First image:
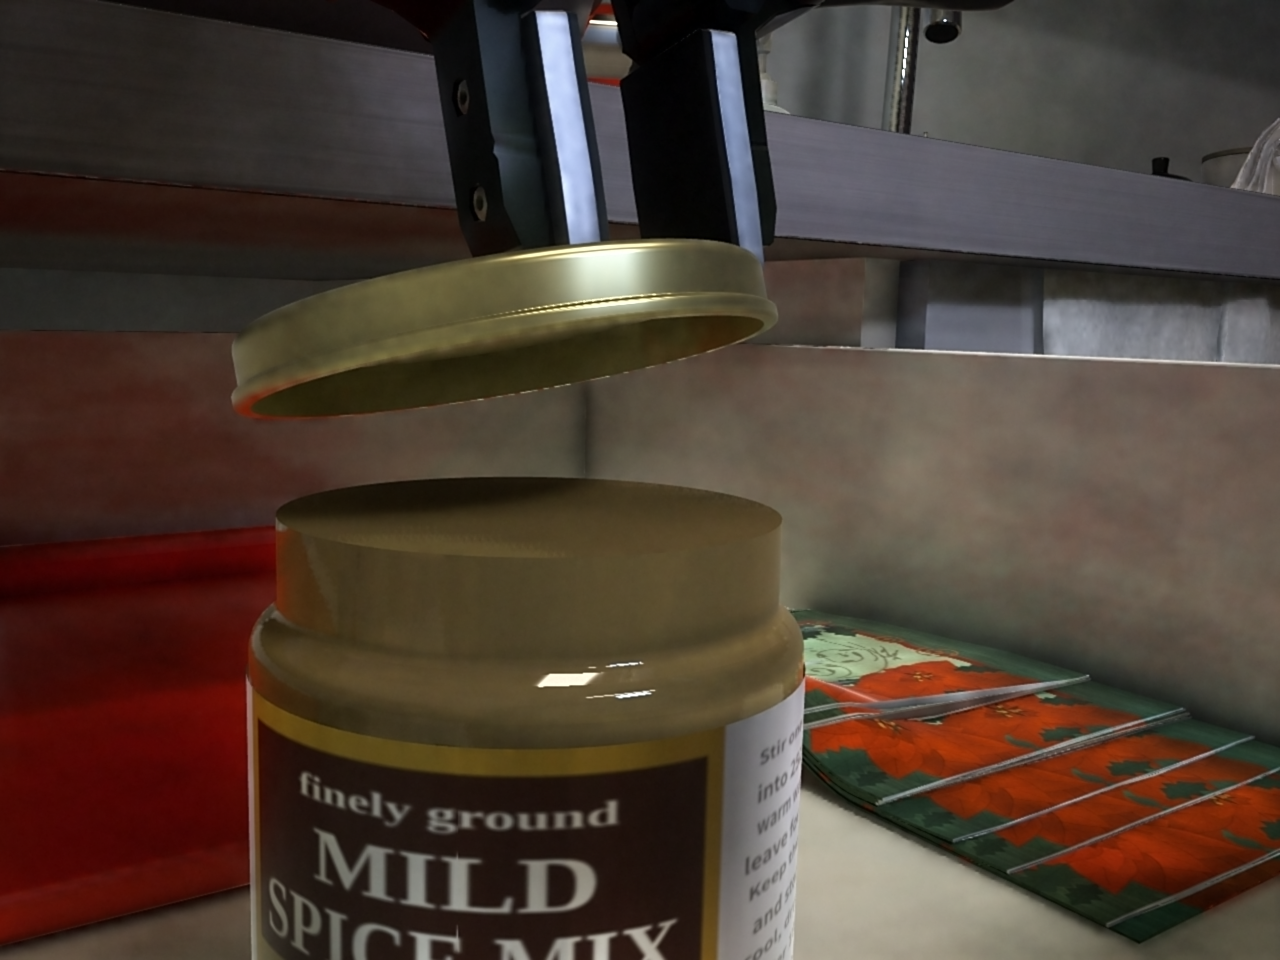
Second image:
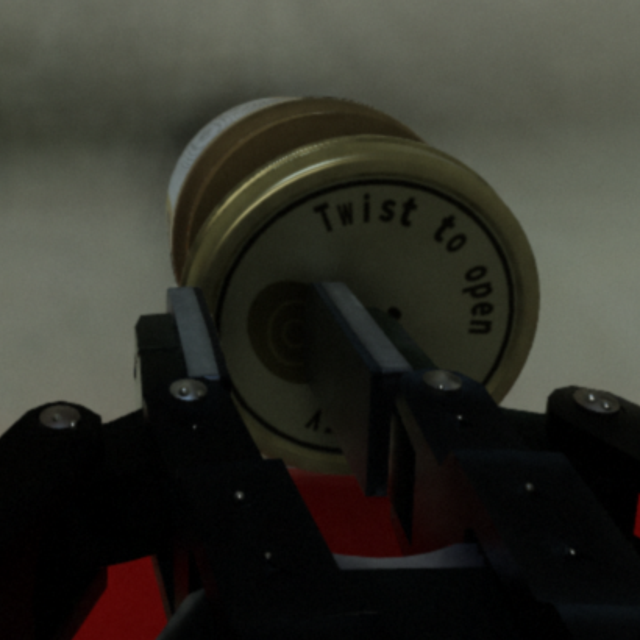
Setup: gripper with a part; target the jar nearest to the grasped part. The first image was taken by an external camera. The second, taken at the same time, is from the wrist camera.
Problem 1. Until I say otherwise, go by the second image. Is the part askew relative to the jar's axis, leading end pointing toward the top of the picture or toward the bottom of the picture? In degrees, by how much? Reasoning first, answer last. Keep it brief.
Leading end at (351, 303)
10 mm back along its center line: (367, 326)
If it were straight, that would be at (363, 315)
The difference has a component of 10.8 px toward the bottom of the picture
At about 5.03 px/mm, that's 10.8 / 5.03 = 2.1 mm
Its tail end leans asin(2.1 / 10) = 12° that way, so its leading end points toward the top of the picture
Answer: Up, 12°

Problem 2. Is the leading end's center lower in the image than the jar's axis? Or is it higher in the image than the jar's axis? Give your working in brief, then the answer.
Leading end at (351, 303), jar at (332, 256)
Gap along the axis ≈ 18.0 mm
Pushed straight on, it lands at (332, 284)
Its miss has a component of 27.9 px toward the bottom of the picture
Scale that way ≈ 4.31 px/mm
Offset = 27.9 / 4.31 = 6.5 mm
Answer: Lower

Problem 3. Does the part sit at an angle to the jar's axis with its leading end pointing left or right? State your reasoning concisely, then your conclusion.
Leading end at (351, 303)
10 mm back along its center line: (367, 326)
If it were straight, that would be at (363, 315)
The difference has a component of 4.9 px right
At about 5.16 px/mm, that's 4.9 / 5.16 = 0.9 mm
Its tail end leans asin(0.9 / 10) = 5° that way, so its leading end points left
Answer: Left
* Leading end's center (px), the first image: (513, 371)
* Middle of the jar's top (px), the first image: (533, 508)
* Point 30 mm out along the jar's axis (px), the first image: (536, 281)
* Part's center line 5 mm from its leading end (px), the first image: (506, 335)
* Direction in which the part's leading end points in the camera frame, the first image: [0.17, 0.98, 0.00]
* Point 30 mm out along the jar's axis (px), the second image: (366, 285)
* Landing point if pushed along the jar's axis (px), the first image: (511, 502)

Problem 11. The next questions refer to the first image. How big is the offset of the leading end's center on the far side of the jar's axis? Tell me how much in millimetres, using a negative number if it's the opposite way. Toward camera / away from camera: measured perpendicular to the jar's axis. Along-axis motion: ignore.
5.7
